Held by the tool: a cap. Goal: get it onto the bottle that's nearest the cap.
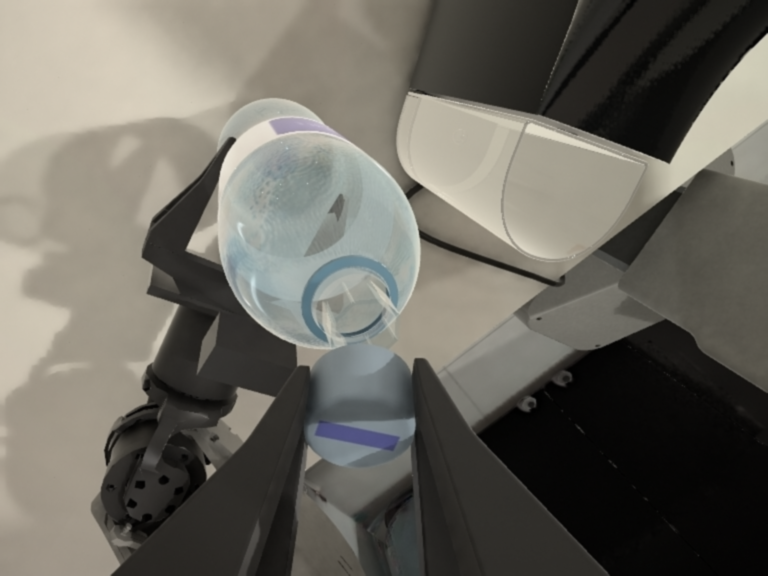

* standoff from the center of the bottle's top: 15 mm
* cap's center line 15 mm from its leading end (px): [359, 427]
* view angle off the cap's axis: 44.3°
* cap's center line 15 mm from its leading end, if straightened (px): [375, 420]
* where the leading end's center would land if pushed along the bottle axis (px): [348, 353]
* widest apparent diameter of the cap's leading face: 104 px
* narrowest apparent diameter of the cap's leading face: 76 px
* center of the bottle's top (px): [365, 331]
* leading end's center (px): [360, 384]

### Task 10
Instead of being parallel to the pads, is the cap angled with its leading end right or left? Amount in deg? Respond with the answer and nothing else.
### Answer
left, 0.4°

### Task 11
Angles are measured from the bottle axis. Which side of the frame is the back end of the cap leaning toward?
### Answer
Left

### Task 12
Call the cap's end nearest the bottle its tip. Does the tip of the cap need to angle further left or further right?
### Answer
Further left

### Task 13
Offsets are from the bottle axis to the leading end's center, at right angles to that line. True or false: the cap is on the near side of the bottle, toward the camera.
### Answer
False

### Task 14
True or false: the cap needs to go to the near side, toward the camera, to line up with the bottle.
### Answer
True

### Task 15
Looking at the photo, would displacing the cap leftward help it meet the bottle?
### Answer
No

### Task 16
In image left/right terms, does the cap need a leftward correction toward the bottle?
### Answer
No
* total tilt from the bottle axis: 16.6°
